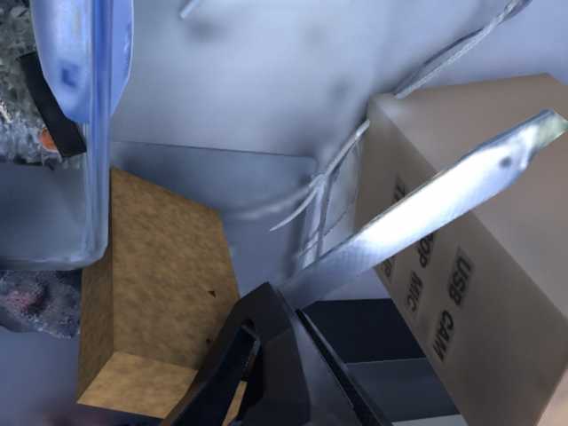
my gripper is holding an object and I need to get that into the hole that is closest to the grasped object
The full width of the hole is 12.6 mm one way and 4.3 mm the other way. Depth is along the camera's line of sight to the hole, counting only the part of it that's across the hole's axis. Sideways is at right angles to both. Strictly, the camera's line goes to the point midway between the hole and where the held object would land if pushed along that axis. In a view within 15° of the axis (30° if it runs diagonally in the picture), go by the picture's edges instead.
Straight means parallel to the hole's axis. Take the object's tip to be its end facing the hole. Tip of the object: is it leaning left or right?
Left.
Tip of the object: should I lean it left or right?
Right.
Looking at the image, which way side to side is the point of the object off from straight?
Left
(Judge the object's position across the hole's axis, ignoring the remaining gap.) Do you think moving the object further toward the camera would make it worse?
No
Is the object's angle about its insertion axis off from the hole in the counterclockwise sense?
No.
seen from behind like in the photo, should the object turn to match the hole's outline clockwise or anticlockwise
anticlockwise
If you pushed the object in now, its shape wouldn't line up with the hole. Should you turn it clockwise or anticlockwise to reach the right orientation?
Turn it anticlockwise.
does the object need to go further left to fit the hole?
no
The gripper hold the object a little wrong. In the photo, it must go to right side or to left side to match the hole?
Right side
